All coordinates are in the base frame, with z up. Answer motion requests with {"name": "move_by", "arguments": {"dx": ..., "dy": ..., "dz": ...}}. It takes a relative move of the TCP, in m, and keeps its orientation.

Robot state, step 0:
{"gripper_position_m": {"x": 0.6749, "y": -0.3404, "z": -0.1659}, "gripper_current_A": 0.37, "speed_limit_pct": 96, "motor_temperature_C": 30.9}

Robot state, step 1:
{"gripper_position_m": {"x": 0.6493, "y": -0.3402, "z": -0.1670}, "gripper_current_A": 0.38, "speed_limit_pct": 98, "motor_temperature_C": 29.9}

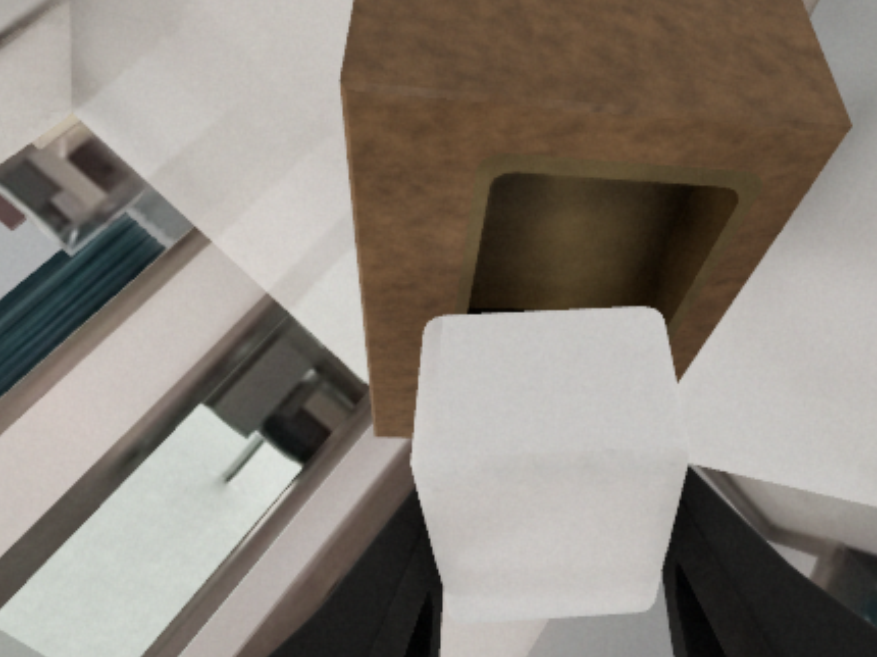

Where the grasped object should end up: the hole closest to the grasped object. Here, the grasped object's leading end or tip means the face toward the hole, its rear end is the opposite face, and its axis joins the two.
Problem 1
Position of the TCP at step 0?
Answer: {"x": 0.6749, "y": -0.3404, "z": -0.1659}
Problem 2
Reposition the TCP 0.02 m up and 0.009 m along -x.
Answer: {"name": "move_by", "arguments": {"dx": -0.0090, "dy": 0.0000, "dz": 0.0200}}
